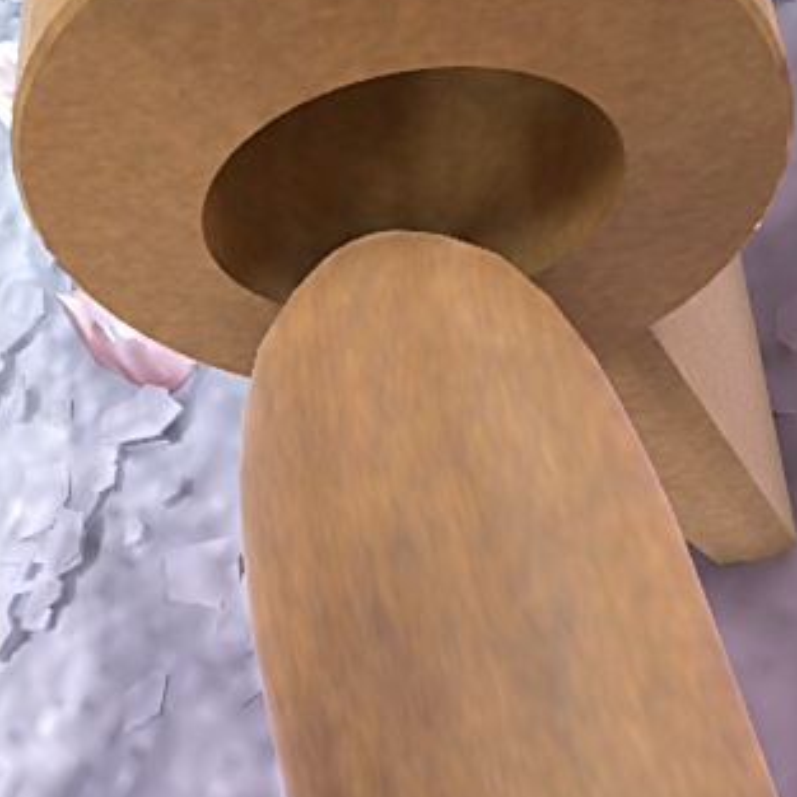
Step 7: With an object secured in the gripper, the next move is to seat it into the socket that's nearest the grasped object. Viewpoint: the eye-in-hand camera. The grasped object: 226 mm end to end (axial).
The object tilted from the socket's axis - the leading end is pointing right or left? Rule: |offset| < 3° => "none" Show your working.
Leading end at [366, 257]
30 mm back along its center line: [480, 645]
If it were straight, that would be at [387, 654]
The difference has a component of 93.2 px right
At about 15.85 px/mm, that's 93.2 / 15.85 = 5.9 mm
Its rear end leans asin(5.9 / 30) = 11° that way, so its leading end points left
Answer: Left

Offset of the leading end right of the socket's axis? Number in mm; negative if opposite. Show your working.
Leading end at [366, 257], socket at [410, 208]
Gap along the axis ≈ 2.4 mm
Pushed straight in, it lands at [365, 229]
Its miss has a component of 46.7 px left
Scale that way ≈ 13.86 px/mm
Offset = 46.7 / 13.86 = 3.4 mm
Answer: -3.4

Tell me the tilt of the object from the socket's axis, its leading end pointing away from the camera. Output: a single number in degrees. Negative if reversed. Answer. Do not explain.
-2

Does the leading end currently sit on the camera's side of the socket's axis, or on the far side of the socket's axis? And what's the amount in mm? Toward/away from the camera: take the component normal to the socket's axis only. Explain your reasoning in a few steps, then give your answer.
Leading end at [366, 257], socket at [410, 208]
Gap along the axis ≈ 2.4 mm
Pushed straight in, it lands at [365, 229]
Its miss has a component of 18.3 px away from the camera
Scale that way ≈ 8.77 px/mm
Offset = 18.3 / 8.77 = 2.1 mm
Answer: Far side, 2.1 mm
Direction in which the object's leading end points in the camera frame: [-0.27, -0.90, 0.34]
